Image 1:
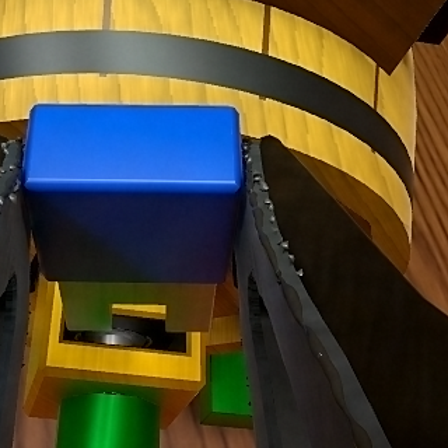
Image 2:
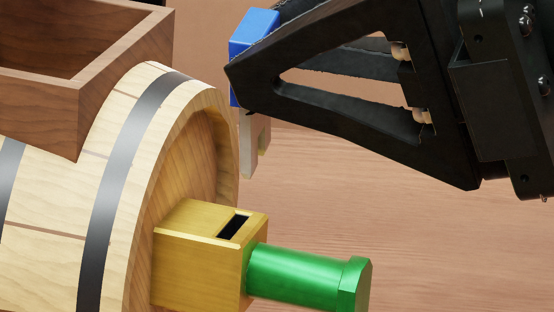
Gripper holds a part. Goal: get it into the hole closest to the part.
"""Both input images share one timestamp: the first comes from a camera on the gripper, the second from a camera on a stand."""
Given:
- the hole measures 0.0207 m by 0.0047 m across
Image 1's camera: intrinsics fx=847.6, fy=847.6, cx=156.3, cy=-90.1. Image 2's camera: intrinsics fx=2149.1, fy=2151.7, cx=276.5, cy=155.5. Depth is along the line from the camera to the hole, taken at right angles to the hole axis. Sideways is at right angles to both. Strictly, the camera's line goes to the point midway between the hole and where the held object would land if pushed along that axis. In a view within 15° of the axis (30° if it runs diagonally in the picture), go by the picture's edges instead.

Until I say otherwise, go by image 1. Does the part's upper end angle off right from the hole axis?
no

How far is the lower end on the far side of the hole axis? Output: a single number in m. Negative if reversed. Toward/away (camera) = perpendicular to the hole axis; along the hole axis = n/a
-0.0070

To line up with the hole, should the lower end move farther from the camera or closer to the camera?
farther

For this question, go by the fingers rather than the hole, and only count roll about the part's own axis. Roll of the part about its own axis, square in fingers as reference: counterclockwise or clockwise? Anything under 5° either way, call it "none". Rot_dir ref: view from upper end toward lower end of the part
none

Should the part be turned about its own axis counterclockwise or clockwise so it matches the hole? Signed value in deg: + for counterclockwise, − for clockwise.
-1
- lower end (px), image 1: [139, 324]
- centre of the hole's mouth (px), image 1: [126, 329]
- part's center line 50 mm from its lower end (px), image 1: [133, 146]
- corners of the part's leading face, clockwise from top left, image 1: [73, 312], [205, 314], [205, 336], [72, 334]
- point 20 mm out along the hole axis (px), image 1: [150, 285]
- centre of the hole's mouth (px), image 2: [232, 224]
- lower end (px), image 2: [255, 164]
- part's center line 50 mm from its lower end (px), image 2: [254, 27]
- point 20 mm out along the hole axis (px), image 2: [236, 167]
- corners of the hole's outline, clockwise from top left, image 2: [235, 210], [251, 213], [229, 239], [213, 236]
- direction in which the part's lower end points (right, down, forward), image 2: [0.00, 0.83, 0.56]
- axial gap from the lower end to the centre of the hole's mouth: 0.0235 m
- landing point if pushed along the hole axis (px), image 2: [250, 231]
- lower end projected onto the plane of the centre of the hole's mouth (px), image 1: [111, 372]
